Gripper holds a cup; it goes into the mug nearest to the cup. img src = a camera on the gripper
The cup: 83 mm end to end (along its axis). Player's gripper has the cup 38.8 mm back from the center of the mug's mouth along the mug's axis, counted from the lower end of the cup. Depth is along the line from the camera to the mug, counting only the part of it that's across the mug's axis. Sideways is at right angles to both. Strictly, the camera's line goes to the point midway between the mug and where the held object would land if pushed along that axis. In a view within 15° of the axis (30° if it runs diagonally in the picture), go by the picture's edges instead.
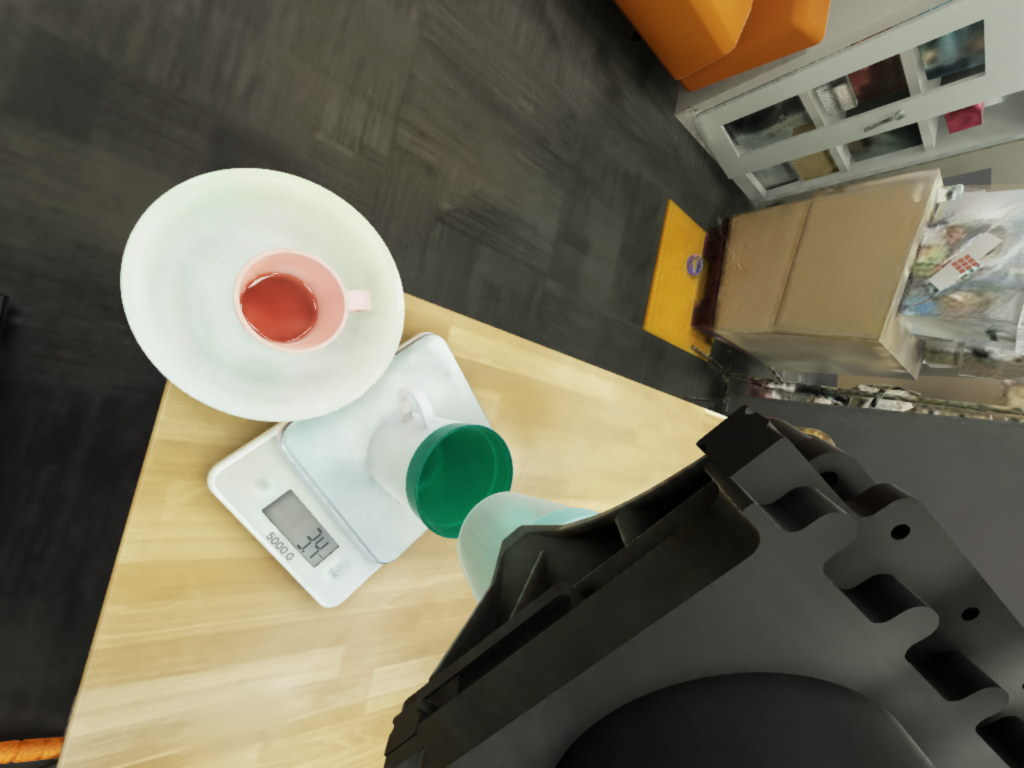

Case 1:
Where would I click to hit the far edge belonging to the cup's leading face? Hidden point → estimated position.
[536, 557]
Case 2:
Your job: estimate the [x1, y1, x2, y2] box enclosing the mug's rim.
[418, 427, 511, 535]
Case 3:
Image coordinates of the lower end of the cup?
[501, 538]
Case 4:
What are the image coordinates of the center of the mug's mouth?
[468, 481]
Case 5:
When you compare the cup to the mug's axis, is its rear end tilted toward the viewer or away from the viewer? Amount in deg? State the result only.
13° toward
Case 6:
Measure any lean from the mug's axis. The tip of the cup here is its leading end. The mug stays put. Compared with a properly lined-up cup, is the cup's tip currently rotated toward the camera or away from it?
The tip is rotated 13° away from the camera.
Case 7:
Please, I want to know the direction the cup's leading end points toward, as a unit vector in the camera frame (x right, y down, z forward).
[-0.44, 0.00, 0.90]
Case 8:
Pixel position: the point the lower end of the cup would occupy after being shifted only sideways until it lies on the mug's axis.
[504, 499]
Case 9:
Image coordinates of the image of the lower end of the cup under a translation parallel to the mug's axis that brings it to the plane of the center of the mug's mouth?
[466, 516]
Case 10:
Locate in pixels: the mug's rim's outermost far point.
[504, 502]
